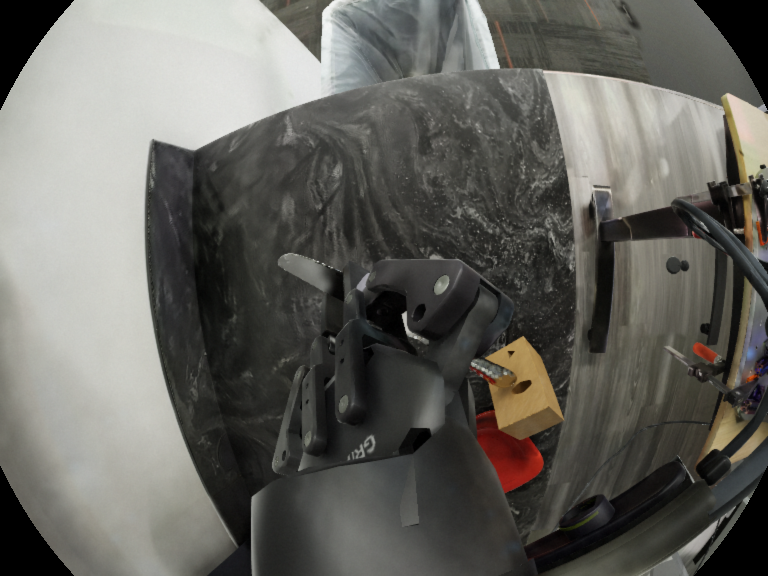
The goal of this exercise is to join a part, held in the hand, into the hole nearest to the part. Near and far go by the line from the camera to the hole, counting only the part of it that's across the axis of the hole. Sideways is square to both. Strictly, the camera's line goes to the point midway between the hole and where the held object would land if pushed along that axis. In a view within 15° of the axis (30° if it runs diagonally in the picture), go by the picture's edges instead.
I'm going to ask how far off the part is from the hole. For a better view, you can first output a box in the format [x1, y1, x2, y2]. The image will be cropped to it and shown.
[460, 320, 560, 420]
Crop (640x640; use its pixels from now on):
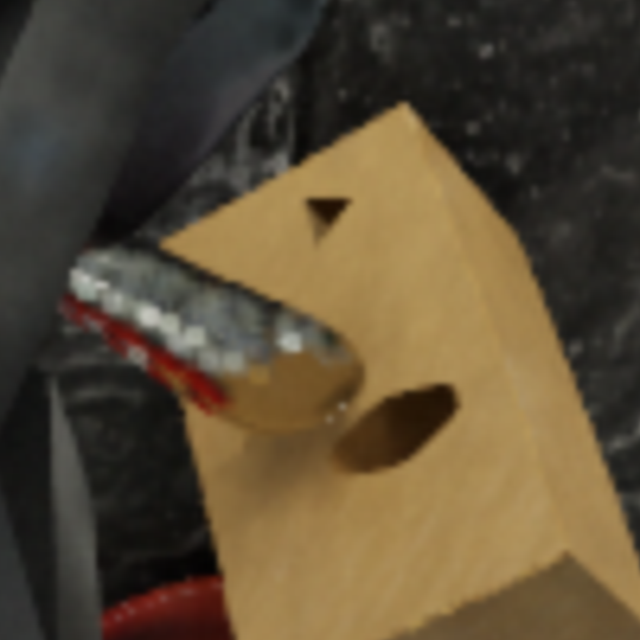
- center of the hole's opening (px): [393, 430]
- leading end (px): [332, 406]
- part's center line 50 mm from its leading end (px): [144, 302]
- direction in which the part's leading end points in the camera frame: [0.78, 0.49, 0.39]
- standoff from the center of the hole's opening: 9 mm
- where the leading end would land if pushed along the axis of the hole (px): [356, 426]
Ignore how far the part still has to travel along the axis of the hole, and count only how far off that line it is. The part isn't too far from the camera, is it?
Yes, it is.
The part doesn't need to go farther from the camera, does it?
No, it doesn't.
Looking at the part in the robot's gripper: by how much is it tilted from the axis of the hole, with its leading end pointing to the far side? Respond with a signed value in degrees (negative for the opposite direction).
-2
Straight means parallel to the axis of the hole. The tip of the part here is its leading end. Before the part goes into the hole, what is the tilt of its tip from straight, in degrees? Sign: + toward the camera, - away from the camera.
+2°
